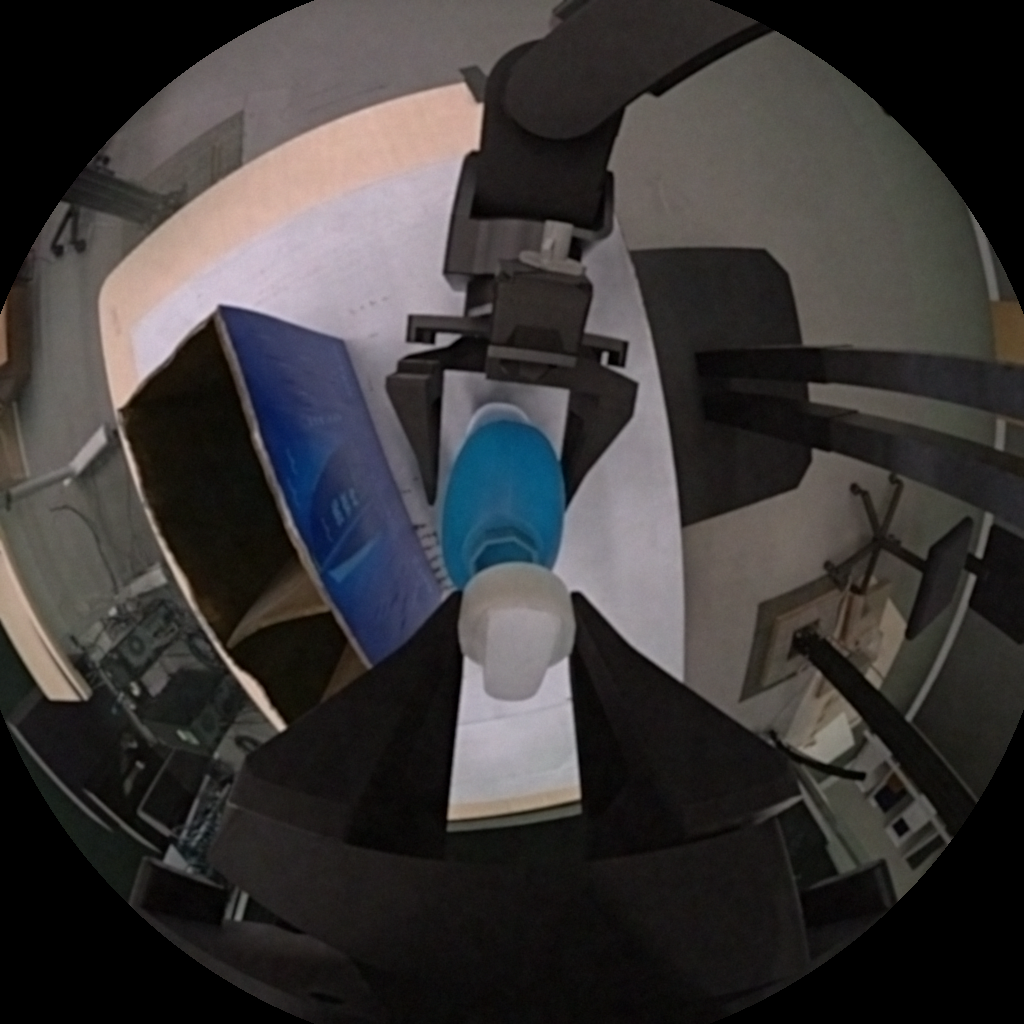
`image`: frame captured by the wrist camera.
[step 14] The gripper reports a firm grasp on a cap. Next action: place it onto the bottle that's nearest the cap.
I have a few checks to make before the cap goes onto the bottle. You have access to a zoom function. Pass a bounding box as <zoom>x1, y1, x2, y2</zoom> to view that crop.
<zoom>400, 500, 630, 730</zoom>
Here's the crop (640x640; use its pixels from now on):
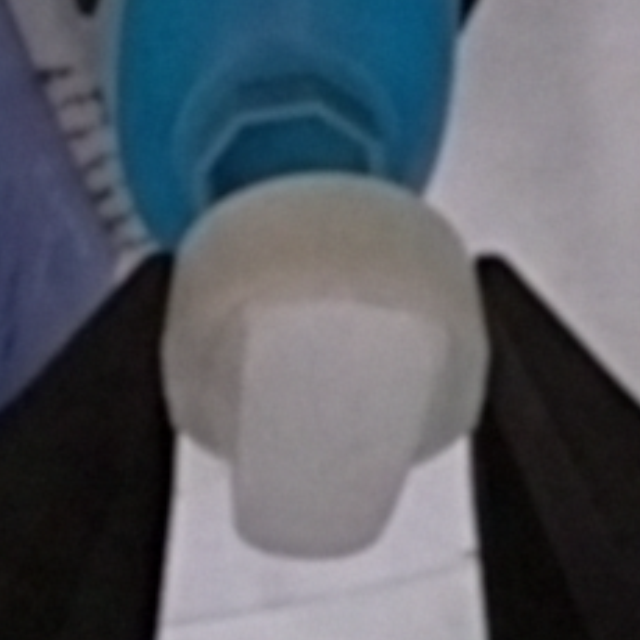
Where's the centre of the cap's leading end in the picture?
(323, 289)
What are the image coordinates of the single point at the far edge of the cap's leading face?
(336, 384)
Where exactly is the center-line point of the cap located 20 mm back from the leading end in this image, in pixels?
(324, 440)
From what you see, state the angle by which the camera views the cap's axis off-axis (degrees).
45°
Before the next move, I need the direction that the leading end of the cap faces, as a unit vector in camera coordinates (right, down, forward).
[0.01, -0.52, 0.86]
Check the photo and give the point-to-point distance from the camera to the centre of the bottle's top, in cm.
13.6 cm
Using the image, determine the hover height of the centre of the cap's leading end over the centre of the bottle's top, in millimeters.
26.6 mm
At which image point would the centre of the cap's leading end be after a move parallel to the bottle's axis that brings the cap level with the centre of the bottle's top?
(308, 175)
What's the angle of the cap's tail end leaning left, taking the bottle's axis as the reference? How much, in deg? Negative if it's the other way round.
5
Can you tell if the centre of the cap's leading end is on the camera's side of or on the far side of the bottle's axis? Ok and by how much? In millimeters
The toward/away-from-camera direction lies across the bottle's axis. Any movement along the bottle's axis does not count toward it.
Camera's side, 2.5 mm
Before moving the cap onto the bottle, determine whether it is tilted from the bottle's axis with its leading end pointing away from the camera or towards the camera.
Towards
